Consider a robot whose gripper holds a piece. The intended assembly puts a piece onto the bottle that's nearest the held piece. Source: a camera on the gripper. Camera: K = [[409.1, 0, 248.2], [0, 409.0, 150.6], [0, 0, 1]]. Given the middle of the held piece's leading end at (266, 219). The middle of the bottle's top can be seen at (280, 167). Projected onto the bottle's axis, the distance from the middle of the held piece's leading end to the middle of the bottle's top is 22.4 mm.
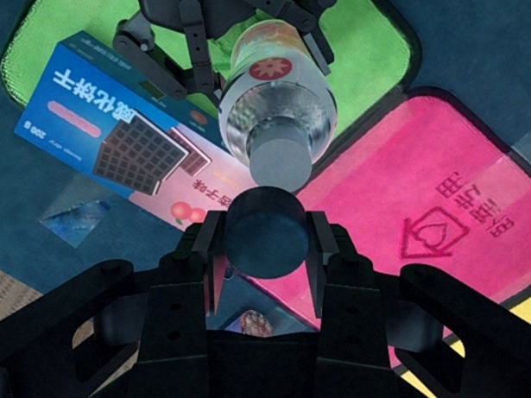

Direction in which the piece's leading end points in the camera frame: [0.05, -0.44, 0.90]
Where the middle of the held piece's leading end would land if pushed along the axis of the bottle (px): (265, 190)

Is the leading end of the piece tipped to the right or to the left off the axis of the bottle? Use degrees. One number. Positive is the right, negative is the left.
1

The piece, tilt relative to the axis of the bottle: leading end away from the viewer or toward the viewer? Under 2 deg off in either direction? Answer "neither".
neither

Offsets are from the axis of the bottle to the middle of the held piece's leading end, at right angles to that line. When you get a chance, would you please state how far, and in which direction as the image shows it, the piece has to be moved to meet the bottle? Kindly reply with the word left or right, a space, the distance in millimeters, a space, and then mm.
right 6.8 mm

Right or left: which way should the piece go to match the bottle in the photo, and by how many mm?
Right, 6.8 mm

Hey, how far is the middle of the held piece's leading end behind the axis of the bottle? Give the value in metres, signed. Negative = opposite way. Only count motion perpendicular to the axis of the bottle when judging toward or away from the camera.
0.0113

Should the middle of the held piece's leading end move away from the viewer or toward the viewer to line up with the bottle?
Toward
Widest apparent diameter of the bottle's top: 62 px
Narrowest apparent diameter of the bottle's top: 55 px
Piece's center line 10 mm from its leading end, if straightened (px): (266, 235)
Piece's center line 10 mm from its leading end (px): (265, 235)
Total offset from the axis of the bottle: 0.0132 m
